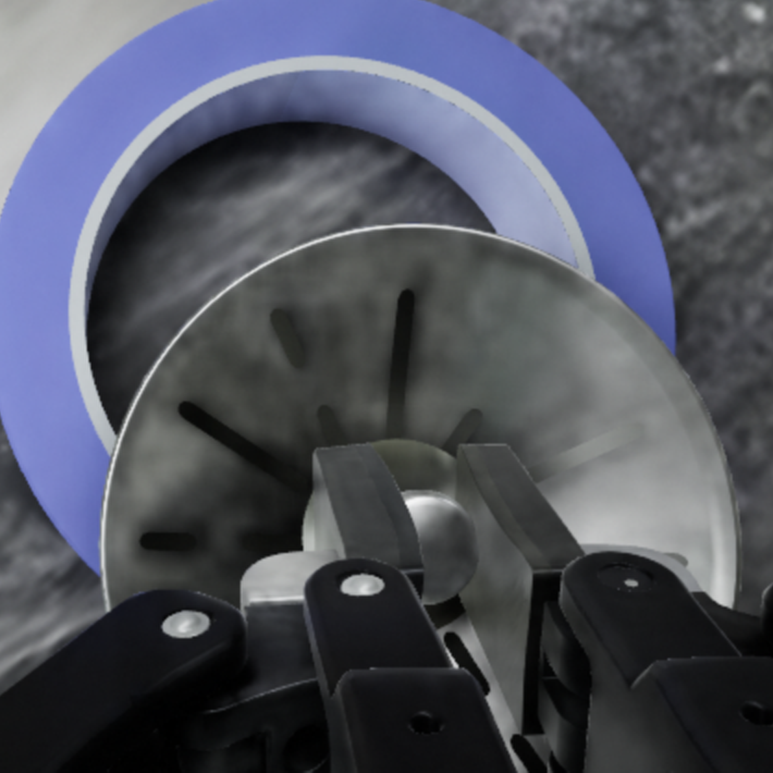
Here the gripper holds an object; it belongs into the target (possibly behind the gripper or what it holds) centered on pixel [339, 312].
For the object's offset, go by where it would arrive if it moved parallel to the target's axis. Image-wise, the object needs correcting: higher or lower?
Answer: Higher

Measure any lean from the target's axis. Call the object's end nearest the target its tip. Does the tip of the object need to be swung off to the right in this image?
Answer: No.

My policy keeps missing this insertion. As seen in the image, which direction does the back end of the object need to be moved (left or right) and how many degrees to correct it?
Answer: Right, 2 degrees

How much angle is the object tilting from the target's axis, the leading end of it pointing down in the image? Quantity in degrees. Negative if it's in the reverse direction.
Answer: -1
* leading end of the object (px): [397, 535]
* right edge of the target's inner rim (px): [587, 316]
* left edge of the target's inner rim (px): [81, 308]
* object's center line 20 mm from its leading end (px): [430, 541]
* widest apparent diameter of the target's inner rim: 511 px
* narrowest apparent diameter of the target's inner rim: 492 px
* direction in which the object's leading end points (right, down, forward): [-0.05, 0.13, 0.99]
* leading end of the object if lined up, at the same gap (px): [343, 309]
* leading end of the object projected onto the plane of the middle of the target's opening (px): [392, 535]
